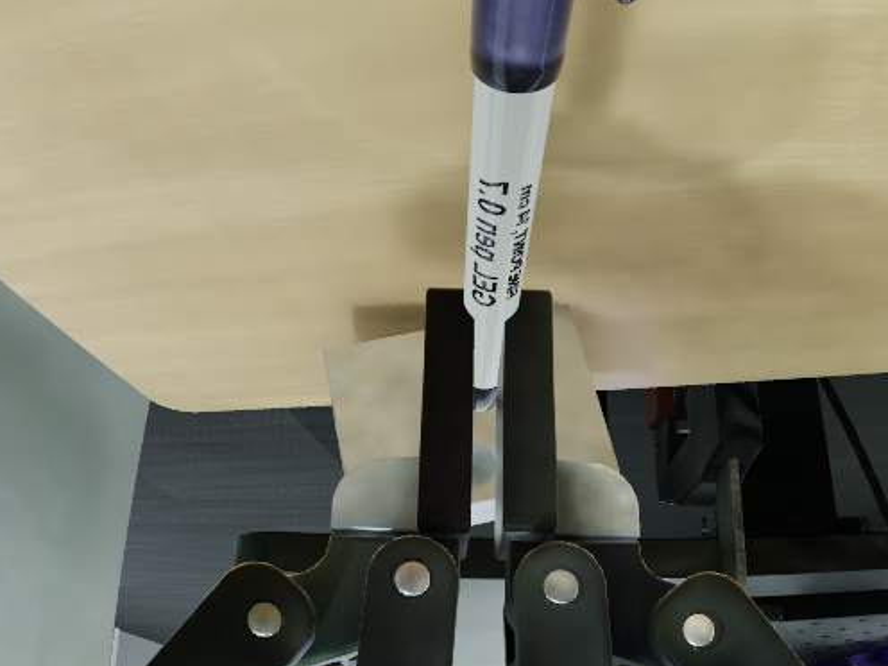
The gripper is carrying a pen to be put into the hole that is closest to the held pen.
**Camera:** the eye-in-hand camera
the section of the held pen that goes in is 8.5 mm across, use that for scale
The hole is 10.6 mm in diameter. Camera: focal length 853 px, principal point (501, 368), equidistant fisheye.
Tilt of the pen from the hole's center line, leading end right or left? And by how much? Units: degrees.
left, 1°
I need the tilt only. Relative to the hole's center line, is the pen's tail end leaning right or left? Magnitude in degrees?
right, 1°
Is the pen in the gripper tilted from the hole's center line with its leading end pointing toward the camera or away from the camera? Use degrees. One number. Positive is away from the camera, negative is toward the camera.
0
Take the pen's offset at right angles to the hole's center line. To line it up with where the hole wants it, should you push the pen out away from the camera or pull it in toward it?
Push out
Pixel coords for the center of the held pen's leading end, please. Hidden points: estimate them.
(480, 400)
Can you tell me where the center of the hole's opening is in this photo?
(474, 464)
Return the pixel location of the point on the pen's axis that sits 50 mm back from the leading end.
(497, 258)
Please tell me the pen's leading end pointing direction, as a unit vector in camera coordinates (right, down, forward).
[-0.07, 0.42, 0.91]
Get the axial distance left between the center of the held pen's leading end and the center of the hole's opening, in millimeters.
53.5 mm
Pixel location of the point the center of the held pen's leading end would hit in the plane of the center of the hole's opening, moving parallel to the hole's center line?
(473, 483)
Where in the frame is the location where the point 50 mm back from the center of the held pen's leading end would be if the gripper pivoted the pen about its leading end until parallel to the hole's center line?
(493, 259)
